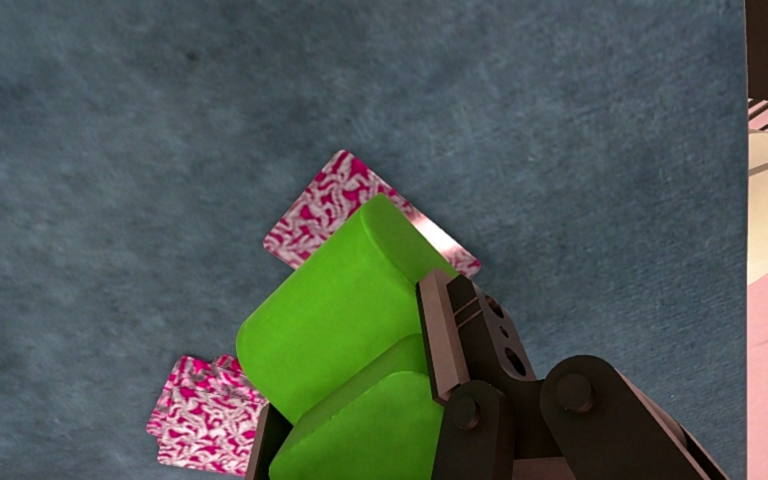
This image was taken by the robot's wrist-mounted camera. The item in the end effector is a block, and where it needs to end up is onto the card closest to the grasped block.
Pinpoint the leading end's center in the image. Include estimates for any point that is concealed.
(383, 311)
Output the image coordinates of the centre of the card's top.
(376, 255)
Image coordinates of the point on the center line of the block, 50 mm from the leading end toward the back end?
(335, 401)
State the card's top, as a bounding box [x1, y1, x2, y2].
[258, 145, 484, 343]
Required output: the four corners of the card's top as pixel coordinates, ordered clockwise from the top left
(341, 145), (484, 265), (403, 343), (258, 245)
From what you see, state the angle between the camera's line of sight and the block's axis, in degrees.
30 deg
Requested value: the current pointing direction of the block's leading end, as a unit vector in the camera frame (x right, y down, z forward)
[0.24, -0.29, 0.93]
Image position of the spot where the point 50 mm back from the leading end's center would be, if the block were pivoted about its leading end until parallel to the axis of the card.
(403, 423)
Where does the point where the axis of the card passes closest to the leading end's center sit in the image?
(386, 312)
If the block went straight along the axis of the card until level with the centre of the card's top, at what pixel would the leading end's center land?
(374, 254)
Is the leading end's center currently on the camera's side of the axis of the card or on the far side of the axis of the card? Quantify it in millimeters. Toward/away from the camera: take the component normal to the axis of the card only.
camera's side, 0.5 mm
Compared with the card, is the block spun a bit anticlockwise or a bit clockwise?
clockwise
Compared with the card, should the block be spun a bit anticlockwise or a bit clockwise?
anticlockwise
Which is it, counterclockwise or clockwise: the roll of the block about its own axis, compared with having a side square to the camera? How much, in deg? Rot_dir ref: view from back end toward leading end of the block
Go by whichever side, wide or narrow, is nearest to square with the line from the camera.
clockwise, 19 deg
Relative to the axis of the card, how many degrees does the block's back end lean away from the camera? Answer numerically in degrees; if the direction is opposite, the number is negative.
-10
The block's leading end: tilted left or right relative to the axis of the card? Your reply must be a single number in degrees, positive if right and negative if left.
18
